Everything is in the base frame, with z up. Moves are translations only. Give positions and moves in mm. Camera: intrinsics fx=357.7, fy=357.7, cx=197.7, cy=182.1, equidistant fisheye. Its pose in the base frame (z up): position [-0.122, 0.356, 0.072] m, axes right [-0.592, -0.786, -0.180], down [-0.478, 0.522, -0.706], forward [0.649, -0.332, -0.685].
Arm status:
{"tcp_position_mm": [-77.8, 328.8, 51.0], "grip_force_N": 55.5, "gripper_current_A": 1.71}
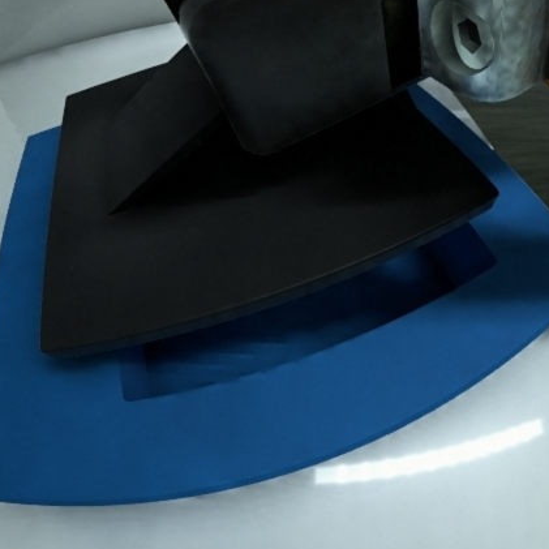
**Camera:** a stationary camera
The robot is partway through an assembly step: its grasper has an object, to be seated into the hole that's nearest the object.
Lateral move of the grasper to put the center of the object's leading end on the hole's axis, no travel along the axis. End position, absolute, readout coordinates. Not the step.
[-83.8, 324.4, 51.0]
